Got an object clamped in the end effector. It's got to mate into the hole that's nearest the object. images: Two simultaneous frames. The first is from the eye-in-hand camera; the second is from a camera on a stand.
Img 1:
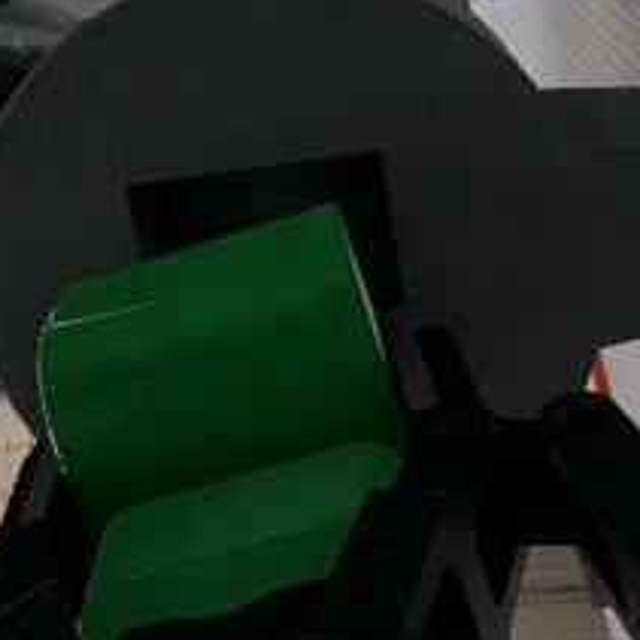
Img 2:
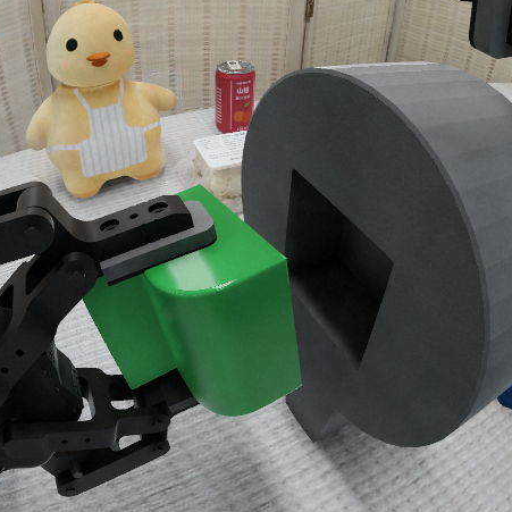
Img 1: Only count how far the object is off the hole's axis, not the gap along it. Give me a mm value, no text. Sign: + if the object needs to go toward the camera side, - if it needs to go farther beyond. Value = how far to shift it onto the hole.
5.6
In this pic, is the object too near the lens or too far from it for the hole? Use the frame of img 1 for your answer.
Too far
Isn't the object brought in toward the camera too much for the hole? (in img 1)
No
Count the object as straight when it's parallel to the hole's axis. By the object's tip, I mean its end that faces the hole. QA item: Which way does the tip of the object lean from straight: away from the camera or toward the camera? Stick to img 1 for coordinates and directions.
The tip leans 5° away from the camera.
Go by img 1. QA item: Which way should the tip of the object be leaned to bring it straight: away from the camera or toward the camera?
The tip should be leaned 5° toward the camera.
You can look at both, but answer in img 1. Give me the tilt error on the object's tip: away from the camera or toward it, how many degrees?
Away from the camera, 5°
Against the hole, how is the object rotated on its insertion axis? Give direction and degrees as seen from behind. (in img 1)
Anticlockwise 9°
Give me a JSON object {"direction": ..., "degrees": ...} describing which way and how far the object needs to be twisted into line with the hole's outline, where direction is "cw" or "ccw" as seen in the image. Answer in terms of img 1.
{"direction": "cw", "degrees": 9}
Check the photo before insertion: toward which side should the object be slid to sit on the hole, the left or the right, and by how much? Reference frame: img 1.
The right, 2.3 mm
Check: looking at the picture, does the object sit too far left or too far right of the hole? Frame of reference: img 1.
Too far left
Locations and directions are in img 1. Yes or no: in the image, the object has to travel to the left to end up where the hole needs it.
No
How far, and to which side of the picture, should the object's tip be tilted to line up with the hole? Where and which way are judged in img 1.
4° to the right
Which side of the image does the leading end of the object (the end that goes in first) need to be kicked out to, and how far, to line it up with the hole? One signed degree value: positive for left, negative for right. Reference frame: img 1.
-4°
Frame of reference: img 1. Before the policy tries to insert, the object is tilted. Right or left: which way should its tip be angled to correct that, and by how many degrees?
Right, 4 degrees
